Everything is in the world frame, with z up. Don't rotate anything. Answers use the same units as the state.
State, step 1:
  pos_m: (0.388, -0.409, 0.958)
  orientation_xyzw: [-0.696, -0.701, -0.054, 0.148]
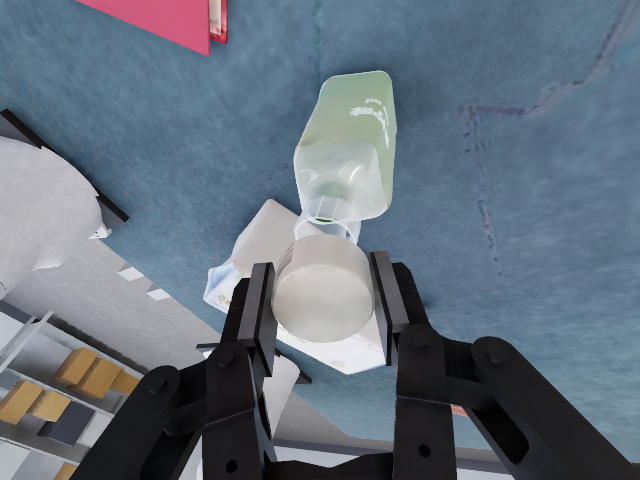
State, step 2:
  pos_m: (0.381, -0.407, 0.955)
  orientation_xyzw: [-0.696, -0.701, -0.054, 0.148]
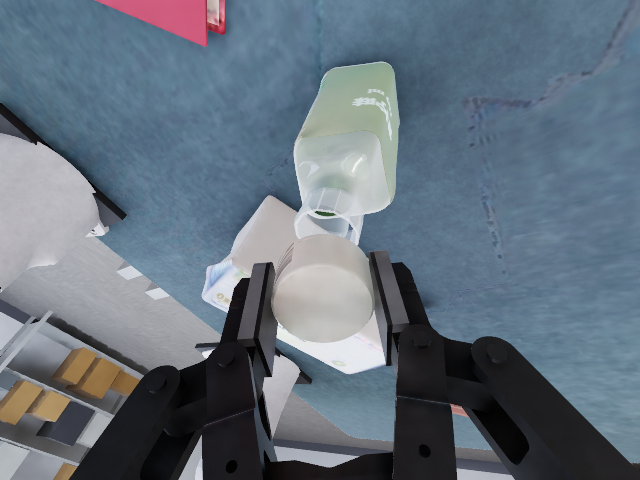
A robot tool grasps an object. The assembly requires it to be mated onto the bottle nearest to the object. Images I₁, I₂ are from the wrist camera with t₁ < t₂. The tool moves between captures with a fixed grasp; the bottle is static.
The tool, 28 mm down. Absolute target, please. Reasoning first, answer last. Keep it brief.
Now at (0.381, -0.407, 0.955)
Move by (0.000, 0.000, -0.028)
x: 0.381 + 0.000 = 0.381
y: -0.407 + 0.000 = -0.407
z: 0.955 - 0.028 = 0.927
Answer: (0.381, -0.407, 0.927)

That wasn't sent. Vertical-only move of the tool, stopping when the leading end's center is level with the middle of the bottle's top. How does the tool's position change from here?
(0.000, 0.000, -0.032)
